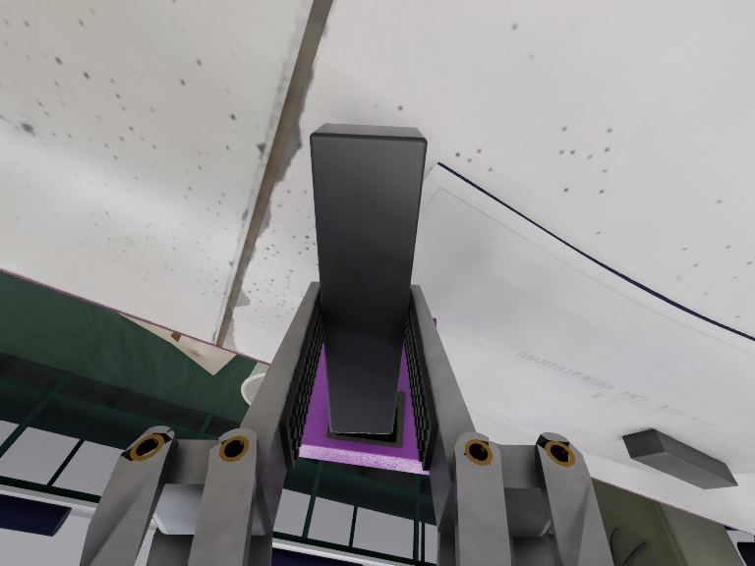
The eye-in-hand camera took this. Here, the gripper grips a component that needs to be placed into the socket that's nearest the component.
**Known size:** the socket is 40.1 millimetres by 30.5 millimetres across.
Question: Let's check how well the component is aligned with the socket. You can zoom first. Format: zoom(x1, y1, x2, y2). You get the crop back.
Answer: zoom(220, 170, 580, 530)
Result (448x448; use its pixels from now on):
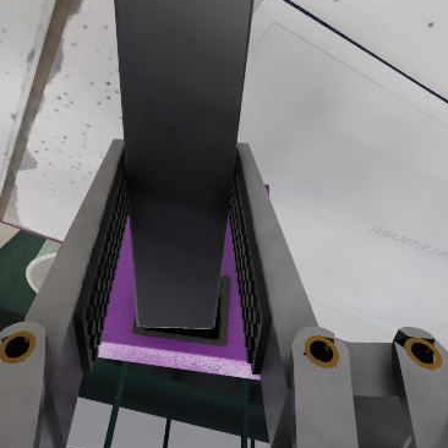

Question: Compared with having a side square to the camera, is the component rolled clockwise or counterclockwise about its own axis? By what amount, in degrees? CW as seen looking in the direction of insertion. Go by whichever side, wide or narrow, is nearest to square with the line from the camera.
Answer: Clockwise, 1°

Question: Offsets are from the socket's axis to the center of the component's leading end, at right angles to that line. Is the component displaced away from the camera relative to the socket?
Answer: No

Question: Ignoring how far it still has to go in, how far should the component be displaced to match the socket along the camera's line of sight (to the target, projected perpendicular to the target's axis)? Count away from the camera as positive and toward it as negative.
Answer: +7.0 mm

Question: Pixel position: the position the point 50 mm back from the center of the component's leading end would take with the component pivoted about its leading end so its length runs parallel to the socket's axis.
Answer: [175, 251]

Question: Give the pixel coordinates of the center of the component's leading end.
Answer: [176, 303]

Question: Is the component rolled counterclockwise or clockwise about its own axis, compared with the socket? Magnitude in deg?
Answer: Counterclockwise, 6°

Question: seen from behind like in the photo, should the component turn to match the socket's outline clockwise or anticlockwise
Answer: clockwise

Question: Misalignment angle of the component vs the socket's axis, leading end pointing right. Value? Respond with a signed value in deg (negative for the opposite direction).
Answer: -1

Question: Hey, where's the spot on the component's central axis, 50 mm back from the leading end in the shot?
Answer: [179, 228]

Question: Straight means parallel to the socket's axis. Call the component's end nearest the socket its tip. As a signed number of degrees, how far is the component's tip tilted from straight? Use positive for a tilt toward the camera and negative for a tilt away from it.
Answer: +12°

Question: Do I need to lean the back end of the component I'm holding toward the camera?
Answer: Yes.

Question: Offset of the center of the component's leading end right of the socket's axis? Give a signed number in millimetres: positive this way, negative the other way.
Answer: -3.4

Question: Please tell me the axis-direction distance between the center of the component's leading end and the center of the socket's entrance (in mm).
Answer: 18.2 mm

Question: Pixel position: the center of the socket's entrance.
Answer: [183, 303]

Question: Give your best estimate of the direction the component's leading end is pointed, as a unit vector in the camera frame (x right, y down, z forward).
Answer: [-0.04, 0.84, 0.55]
